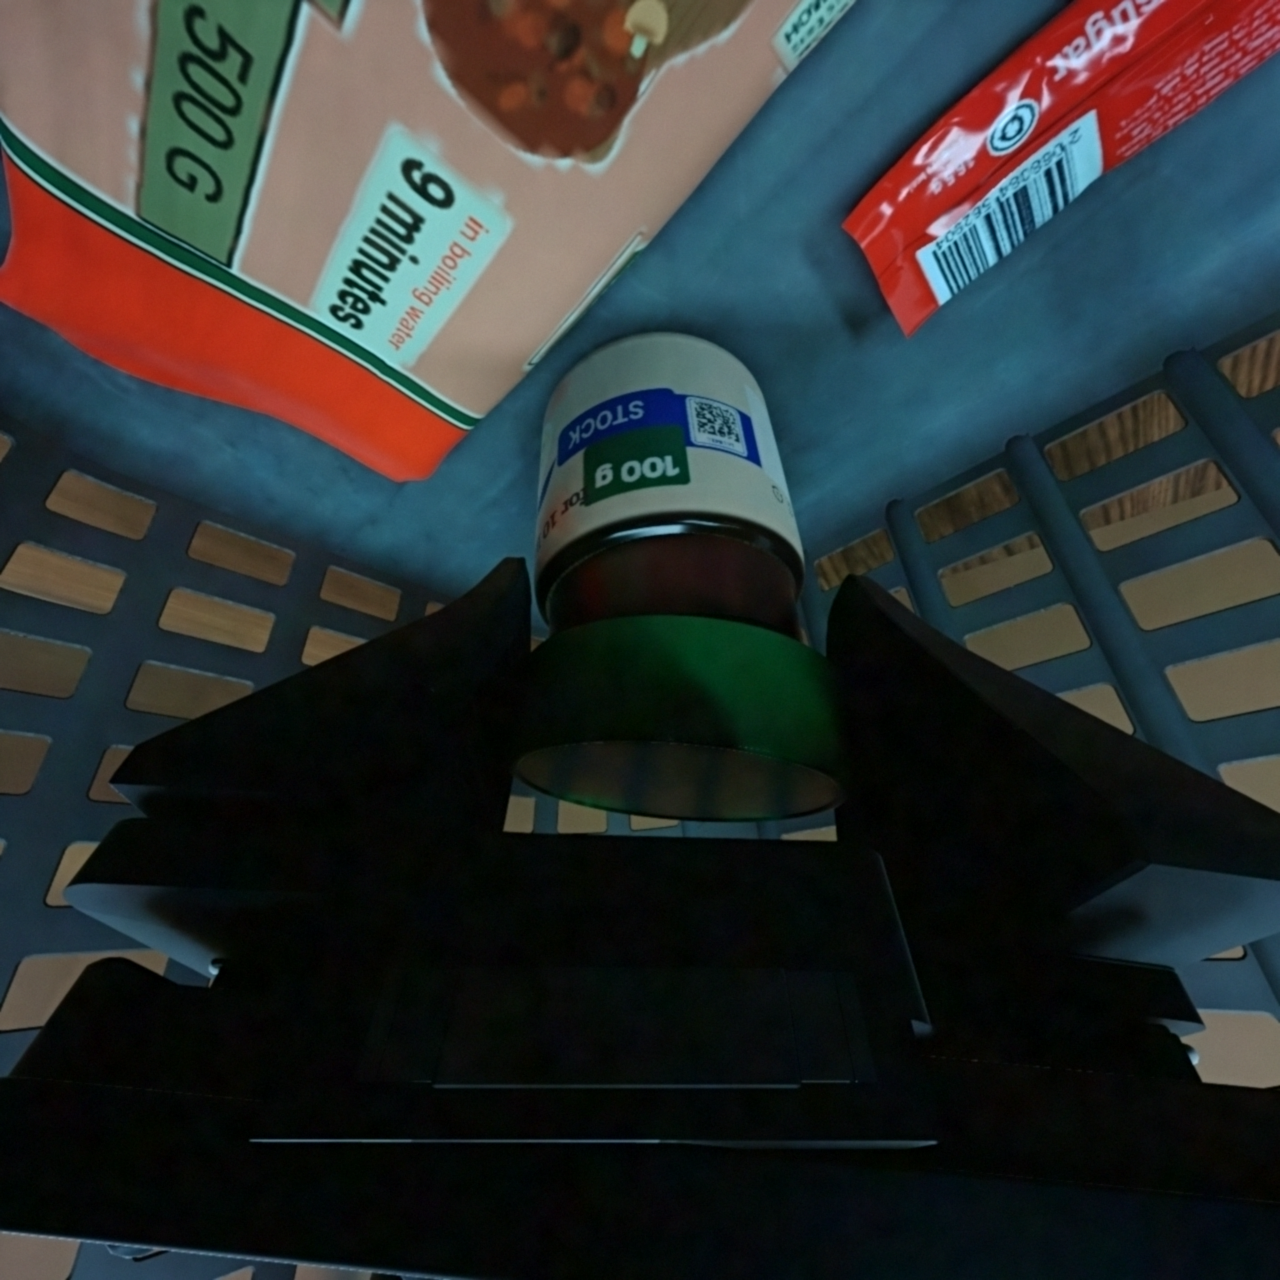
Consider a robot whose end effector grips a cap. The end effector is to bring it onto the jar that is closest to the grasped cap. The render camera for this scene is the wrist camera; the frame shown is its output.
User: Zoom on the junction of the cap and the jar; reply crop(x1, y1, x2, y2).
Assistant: crop(380, 370, 980, 970)
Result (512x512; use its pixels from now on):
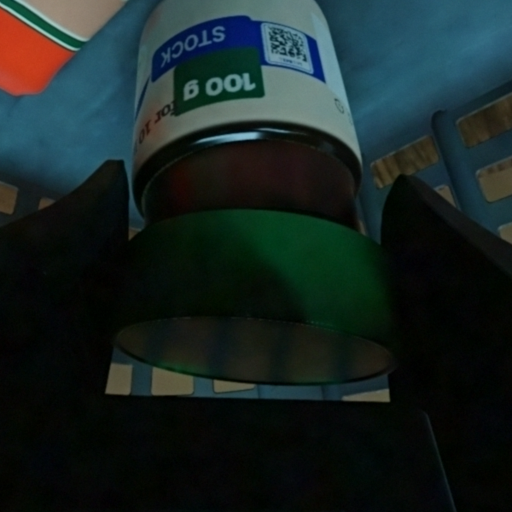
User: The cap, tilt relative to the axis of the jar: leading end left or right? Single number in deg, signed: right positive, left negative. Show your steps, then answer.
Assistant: Leading end at (255, 275)
20 mm back along its center line: (251, 356)
If it were straight, that would be at (263, 357)
The difference has a component of 12.3 px left
At about 4.38 px/mm, that's 12.3 / 4.38 = 2.8 mm
Its back end leans asin(2.8 / 20) = 8° that way, so its leading end points right
Answer: 8
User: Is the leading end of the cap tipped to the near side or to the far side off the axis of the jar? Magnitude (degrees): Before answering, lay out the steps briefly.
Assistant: If it were straight, the cap would be seen about 68° from end-on
It's seen about 68° from end-on
Its back end leans 68 - 68 = 0°
Answer: 0°
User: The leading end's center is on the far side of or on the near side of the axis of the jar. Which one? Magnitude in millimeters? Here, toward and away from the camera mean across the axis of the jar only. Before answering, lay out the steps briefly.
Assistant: Leading end at (255, 275), jar at (252, 262)
Gap along the axis ≈ 7.0 mm
Pushed straight on, it lands at (253, 250)
Its miss has a component of 12.7 px to the near side
Scale that way ≈ 1.54 px/mm
Offset = 12.7 / 1.54 = 8.2 mm
Answer: near side, 8.2 mm
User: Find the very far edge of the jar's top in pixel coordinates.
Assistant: (256, 298)
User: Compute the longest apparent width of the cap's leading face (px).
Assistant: 273 px
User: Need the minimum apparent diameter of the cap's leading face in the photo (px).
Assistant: 108 px
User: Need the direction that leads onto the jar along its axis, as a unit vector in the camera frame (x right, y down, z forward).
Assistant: [-0.05, -0.89, 0.46]
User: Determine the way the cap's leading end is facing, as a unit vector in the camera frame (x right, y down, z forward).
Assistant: [0.09, -0.88, 0.46]
